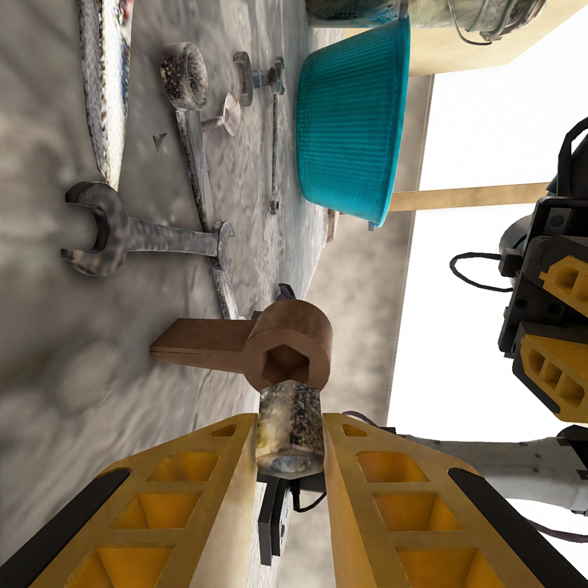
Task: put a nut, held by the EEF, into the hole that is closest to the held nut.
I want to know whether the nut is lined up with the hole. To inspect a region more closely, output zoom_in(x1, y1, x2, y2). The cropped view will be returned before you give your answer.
zoom_in(200, 270, 400, 470)
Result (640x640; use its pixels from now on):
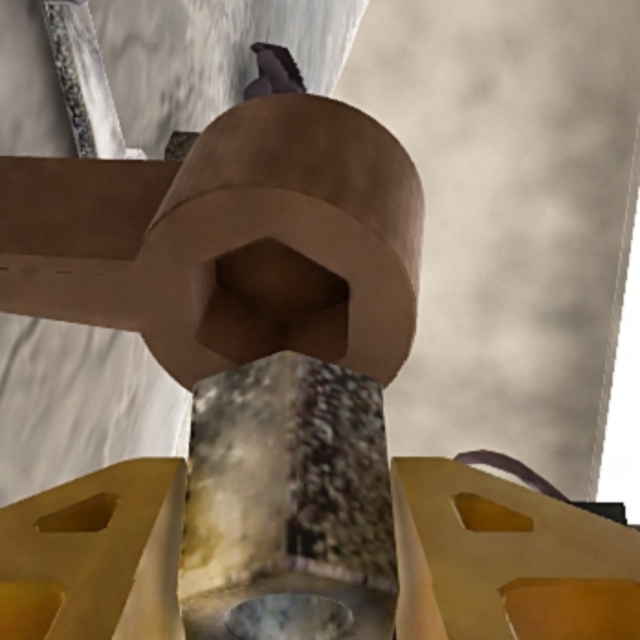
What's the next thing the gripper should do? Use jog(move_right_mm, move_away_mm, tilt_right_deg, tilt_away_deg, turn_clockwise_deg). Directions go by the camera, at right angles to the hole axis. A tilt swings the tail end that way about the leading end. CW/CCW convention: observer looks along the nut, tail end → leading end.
jog(-4.5, 5.2, -12, -13, 0)
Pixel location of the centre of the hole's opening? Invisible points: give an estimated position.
(269, 312)
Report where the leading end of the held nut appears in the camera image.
(288, 412)
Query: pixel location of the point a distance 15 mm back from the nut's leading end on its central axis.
(288, 574)
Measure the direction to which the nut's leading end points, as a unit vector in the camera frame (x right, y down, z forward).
[-0.01, -0.63, 0.77]
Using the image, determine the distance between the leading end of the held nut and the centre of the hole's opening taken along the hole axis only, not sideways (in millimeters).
20.2 mm
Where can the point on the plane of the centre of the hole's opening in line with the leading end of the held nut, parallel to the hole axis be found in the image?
(317, 286)
